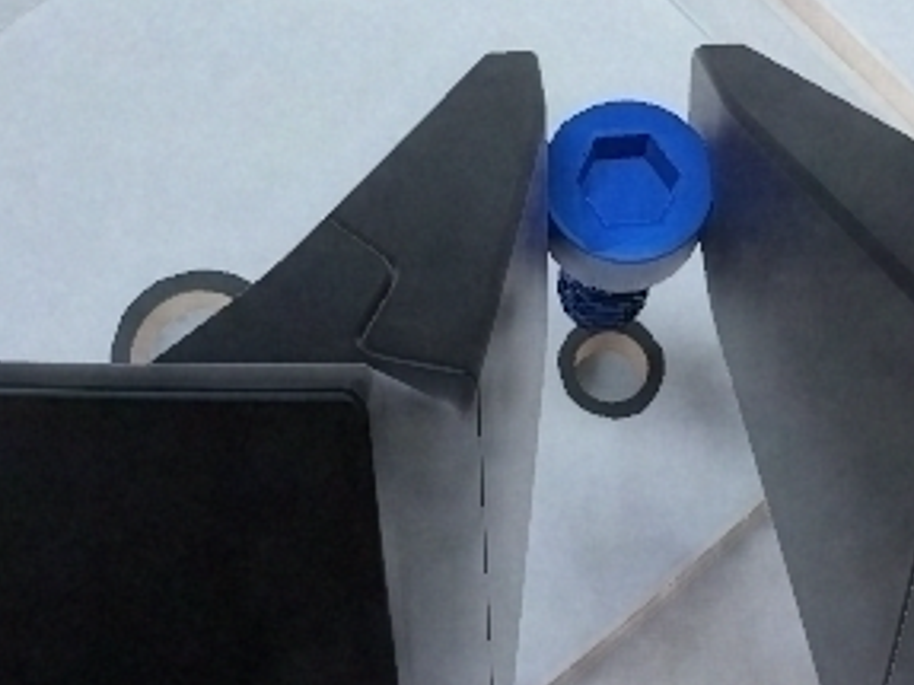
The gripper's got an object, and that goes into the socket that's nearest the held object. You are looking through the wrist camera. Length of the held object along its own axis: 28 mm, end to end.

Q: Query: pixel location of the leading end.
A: (602, 288)
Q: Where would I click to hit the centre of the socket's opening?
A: (611, 365)
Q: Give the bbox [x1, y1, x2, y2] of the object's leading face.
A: [557, 246, 646, 332]
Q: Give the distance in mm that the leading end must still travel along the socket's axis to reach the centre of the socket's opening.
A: Unclear from nearly end-on: roughly 37 to 54 mm. A look from the side would help.
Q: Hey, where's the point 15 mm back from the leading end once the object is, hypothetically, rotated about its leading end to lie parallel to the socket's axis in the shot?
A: (614, 234)
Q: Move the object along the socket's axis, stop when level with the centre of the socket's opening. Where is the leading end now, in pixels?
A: (579, 386)
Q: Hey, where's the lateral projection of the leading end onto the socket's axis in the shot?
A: (643, 262)
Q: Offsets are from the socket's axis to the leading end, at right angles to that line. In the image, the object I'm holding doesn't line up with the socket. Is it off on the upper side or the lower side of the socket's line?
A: lower
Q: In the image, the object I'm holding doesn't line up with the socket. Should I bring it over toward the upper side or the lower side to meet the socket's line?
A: upper
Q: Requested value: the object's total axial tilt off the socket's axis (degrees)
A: 1
